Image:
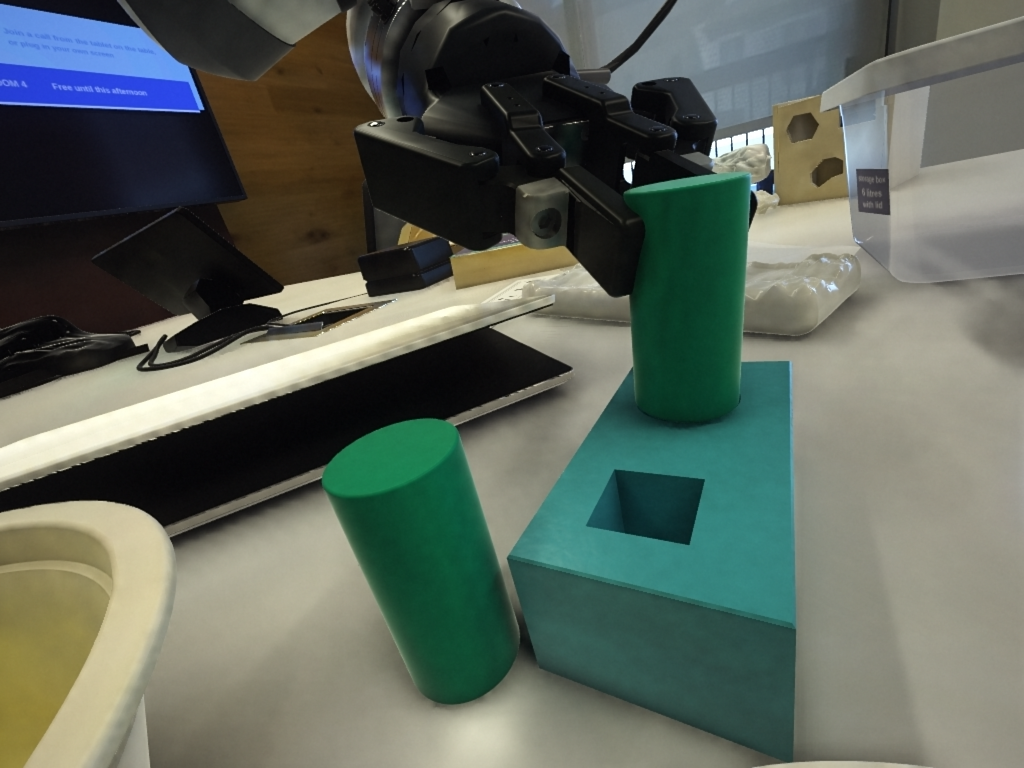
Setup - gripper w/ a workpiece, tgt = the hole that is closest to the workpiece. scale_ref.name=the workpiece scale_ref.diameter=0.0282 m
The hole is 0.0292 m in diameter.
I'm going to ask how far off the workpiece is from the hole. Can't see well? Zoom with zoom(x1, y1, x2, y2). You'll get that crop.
zoom(490, 90, 940, 540)
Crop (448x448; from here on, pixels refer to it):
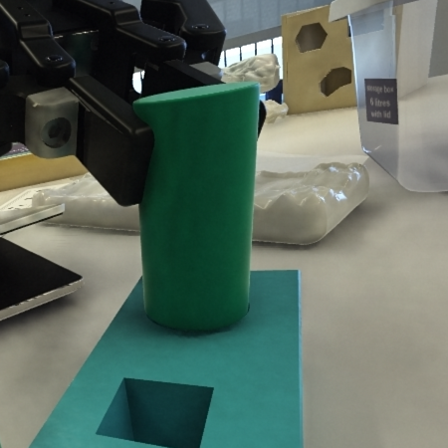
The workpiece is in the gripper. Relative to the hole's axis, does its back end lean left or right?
right
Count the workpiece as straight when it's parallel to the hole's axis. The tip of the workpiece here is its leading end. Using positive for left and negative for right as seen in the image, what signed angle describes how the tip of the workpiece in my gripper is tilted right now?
4°
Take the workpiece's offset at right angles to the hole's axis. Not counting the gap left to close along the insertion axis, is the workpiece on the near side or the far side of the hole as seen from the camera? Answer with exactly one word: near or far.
near
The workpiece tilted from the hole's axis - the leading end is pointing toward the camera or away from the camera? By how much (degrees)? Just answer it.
away, 2°
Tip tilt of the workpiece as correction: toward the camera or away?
As correction, the tip should be tilted 2° toward the camera.
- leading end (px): (194, 306)
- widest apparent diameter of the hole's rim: 104 px
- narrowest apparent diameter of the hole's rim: 44 px
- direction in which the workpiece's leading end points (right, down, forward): [0.16, 0.89, 0.42]
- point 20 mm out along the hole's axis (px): (190, 244)
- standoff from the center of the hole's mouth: 2 mm
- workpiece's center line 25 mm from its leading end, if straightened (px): (187, 225)
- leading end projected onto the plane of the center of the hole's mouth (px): (194, 311)
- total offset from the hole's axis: 3 mm
